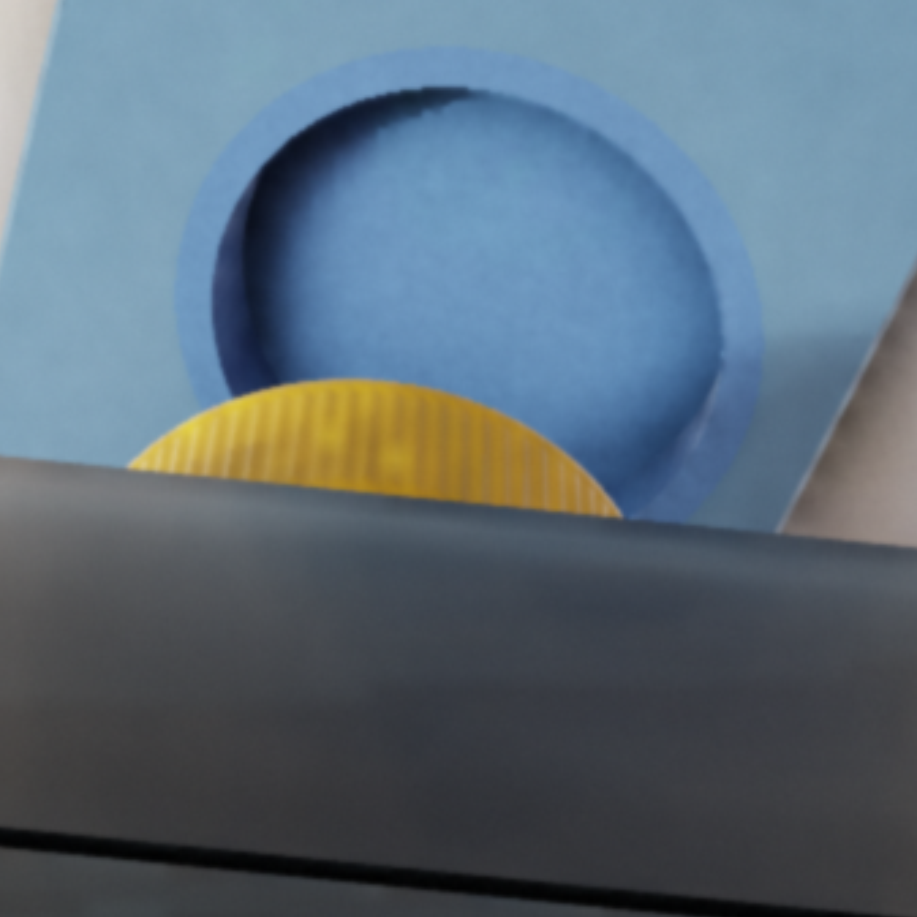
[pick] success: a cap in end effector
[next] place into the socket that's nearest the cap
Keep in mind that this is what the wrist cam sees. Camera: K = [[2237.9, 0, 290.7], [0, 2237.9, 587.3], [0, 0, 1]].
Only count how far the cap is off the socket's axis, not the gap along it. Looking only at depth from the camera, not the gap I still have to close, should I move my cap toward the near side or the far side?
Toward the near side.
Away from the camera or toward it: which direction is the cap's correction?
Toward the camera.
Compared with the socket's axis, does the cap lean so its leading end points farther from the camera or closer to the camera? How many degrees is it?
Farther, 5 degrees
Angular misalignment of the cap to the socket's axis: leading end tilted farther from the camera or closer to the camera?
Farther
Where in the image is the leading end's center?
[358, 645]
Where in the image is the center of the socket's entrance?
[459, 337]
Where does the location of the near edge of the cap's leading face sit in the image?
[466, 395]
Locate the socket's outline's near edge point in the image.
[559, 111]
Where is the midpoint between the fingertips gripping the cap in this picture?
[352, 697]
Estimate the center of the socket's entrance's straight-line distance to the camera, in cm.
13.7 cm
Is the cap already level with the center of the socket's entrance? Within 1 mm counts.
No
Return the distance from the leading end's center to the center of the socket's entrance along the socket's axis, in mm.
30.6 mm
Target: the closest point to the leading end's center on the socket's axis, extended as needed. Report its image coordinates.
[335, 607]
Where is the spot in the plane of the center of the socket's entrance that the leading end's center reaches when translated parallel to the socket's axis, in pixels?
[477, 370]
